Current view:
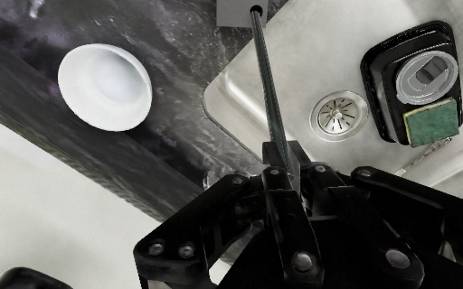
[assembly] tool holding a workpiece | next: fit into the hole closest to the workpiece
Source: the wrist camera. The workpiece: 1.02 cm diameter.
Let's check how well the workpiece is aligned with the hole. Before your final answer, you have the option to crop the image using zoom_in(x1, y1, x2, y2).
zoom_in(190, 0, 290, 100)
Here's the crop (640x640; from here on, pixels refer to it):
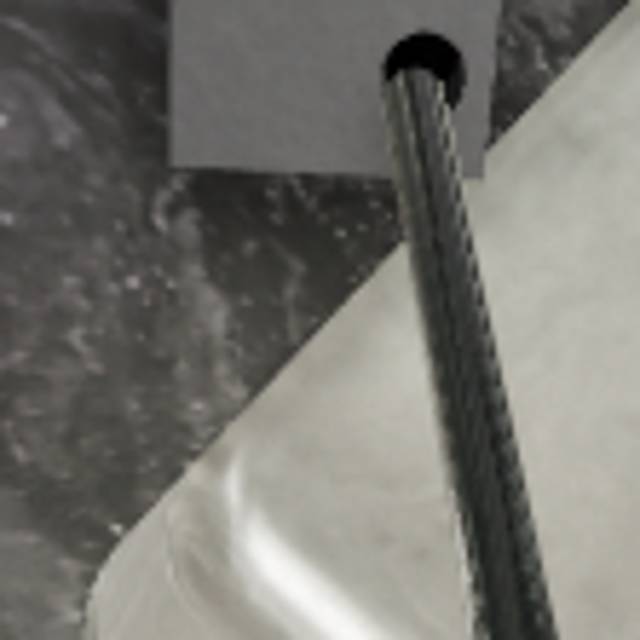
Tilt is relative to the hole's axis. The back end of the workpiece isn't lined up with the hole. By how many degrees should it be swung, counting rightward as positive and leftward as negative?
-5°
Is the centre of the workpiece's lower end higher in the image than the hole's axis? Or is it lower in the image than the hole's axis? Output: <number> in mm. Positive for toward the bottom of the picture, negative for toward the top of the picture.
2.7
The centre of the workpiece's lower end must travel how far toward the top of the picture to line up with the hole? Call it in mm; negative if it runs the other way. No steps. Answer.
2.7
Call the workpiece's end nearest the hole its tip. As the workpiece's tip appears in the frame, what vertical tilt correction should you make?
Tip tilted down
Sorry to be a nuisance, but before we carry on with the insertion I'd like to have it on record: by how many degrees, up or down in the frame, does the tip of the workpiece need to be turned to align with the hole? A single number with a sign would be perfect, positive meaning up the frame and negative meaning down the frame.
-17°
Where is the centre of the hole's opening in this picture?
(423, 78)
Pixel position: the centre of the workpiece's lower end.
(412, 99)
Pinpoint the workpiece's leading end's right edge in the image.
(442, 98)
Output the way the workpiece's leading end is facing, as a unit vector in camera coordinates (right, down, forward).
[-0.03, -0.75, 0.66]
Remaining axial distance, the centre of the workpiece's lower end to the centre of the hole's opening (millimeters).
Hard to tell from nearly end-on: roughly 0 to 10 mm. A side view would settle it.
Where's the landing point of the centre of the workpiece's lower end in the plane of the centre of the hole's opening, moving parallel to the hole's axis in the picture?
(412, 95)
